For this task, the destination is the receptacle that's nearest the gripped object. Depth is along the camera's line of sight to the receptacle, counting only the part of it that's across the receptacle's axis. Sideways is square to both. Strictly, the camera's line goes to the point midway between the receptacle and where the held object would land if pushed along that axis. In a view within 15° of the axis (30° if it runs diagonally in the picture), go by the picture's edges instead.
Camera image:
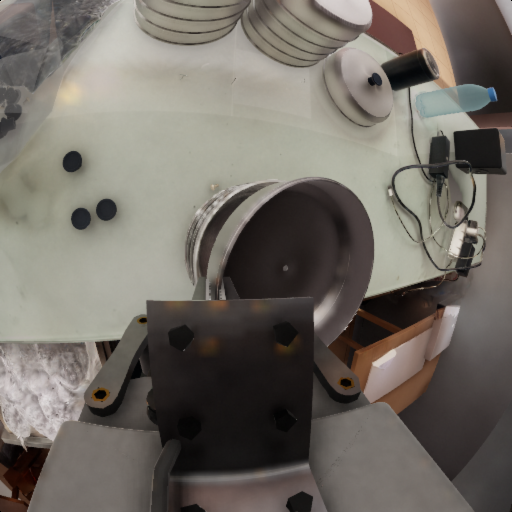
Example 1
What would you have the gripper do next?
Tilt the gripped object's tail end 7.0 deg towards the camera, pivoting on its leading end. Shift the gripped object 2.0 mm away from the camera. Then push it straight in.
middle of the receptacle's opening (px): (276, 263)
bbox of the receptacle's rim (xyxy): [197, 182, 336, 335]
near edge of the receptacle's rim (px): (204, 230)
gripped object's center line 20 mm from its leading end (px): (298, 274)
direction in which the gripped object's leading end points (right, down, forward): [-0.49, -0.26, 0.84]
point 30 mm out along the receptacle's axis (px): (293, 270)
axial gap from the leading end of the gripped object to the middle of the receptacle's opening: 18.4 mm
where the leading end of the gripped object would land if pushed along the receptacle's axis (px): (274, 263)
